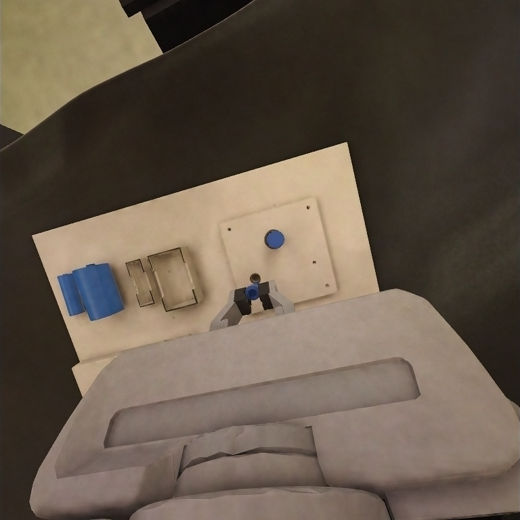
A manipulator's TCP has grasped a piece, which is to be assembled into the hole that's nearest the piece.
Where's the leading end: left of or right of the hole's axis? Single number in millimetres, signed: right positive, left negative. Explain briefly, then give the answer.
Leading end at (256, 285), hole at (255, 278)
Gap along the axis ≈ 31.6 mm
Pushed straight in, it lands at (258, 279)
Its miss has a component of 2.8 px right
Scale that way ≈ 0.87 px/mm
Offset = 2.8 / 0.87 = 3.2 mm
Answer: +3.2
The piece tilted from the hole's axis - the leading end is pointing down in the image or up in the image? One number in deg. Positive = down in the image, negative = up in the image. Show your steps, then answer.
Leading end at (256, 285)
20 mm back along its center line: (253, 290)
If it were straight, that would be at (255, 291)
The difference has a component of 0.5 px up in the image
At about 1.11 px/mm, that's 0.5 / 1.11 = 0.5 mm
Its rear end leans asin(0.5 / 20) = 1° that way, so its leading end points down in the image
Answer: +1
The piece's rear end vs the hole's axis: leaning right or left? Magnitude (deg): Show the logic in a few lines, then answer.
Leading end at (256, 285)
20 mm back along its center line: (253, 290)
If it were straight, that would be at (255, 291)
The difference has a component of 1.7 px left
At about 1.14 px/mm, that's 1.7 / 1.14 = 1.5 mm
Its rear end leans asin(1.5 / 20) = 4° that way, so its leading end points right
Answer: left, 4°
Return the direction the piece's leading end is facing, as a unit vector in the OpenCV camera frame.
[0.11, -0.08, 0.99]
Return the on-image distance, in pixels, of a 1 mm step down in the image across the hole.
0.9
